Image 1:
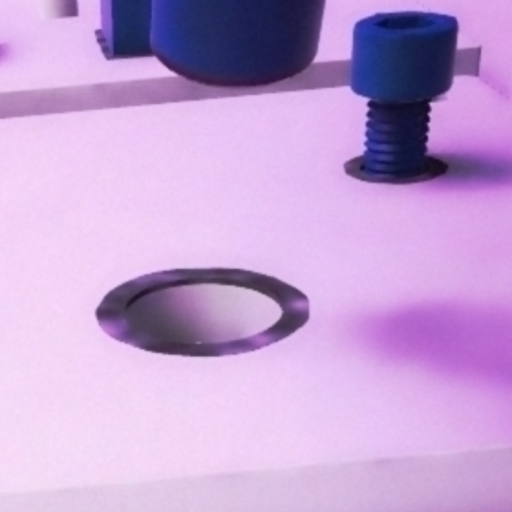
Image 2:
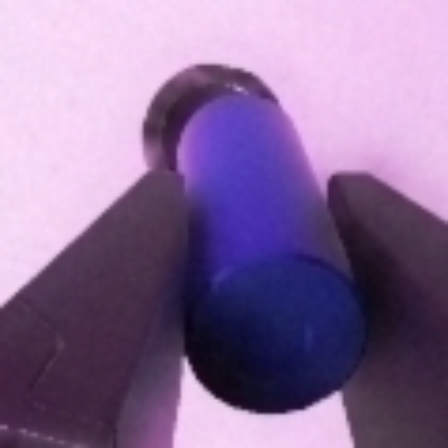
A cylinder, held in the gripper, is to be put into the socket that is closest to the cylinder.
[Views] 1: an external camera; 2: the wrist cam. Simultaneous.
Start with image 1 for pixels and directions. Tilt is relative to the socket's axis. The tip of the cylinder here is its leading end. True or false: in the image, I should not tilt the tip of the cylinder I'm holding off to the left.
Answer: True
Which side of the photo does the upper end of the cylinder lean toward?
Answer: The right.
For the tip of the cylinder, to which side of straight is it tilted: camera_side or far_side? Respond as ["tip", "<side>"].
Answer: ["tip", "far_side"]
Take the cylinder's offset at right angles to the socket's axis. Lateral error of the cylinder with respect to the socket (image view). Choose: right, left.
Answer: Right
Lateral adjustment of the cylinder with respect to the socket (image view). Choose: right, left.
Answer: Left
